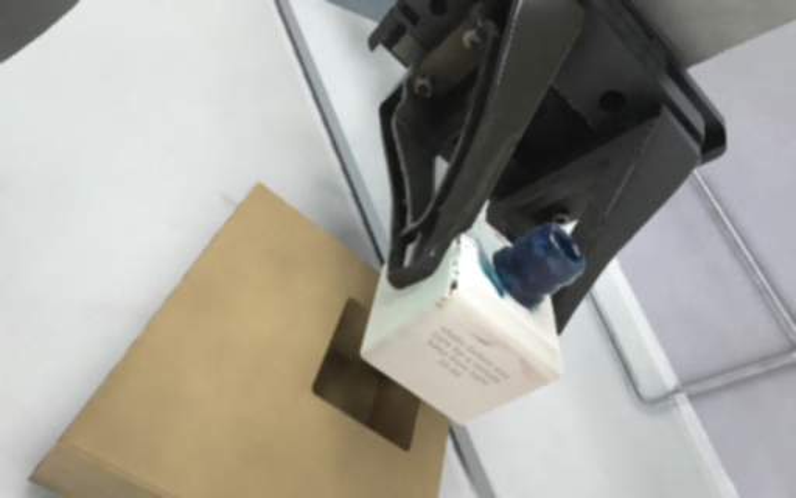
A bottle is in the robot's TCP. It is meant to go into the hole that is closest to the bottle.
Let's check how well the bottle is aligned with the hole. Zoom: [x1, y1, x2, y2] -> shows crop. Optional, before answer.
[170, 58, 610, 498]
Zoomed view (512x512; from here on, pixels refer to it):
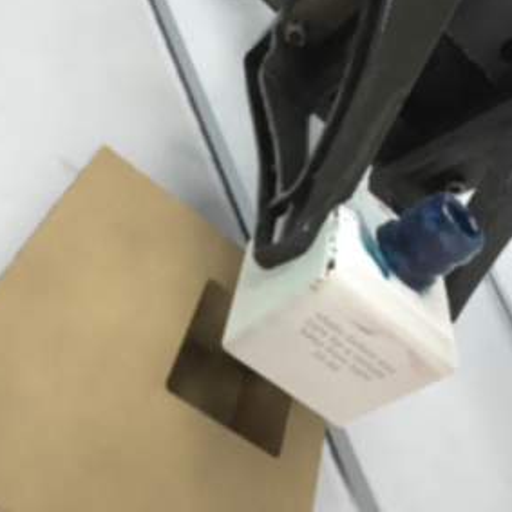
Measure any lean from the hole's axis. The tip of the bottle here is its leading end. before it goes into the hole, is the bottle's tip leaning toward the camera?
yes
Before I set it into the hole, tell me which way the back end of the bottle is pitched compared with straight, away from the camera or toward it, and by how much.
Away from the camera by 5°
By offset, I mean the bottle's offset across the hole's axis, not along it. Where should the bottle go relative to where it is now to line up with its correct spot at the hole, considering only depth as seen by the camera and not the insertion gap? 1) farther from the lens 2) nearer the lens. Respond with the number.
1
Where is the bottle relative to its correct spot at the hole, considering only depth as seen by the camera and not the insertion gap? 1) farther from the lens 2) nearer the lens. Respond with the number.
2
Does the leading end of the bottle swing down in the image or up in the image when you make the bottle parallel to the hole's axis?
Up
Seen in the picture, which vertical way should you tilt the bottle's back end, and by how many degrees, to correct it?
Down, 4°
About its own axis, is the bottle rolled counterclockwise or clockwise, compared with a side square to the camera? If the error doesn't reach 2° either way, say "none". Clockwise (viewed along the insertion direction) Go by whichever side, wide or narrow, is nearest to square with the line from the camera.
Counterclockwise
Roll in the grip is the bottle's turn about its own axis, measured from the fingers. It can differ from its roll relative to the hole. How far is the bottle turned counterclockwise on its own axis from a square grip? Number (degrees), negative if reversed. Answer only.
0
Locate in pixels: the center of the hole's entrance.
(242, 363)
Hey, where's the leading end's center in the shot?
(290, 330)
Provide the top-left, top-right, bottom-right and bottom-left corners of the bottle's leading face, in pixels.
(246, 241), (345, 316), (339, 432), (217, 349)
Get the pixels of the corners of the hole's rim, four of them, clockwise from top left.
(208, 276), (303, 344), (278, 460), (163, 388)
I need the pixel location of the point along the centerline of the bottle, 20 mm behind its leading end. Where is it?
(365, 282)
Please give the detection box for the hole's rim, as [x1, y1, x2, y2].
[163, 276, 303, 460]
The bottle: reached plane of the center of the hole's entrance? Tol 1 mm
No
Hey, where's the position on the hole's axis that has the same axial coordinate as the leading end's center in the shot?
(305, 329)
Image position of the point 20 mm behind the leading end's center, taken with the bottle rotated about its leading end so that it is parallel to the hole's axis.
(364, 290)
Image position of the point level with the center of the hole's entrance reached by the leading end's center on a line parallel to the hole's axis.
(226, 365)
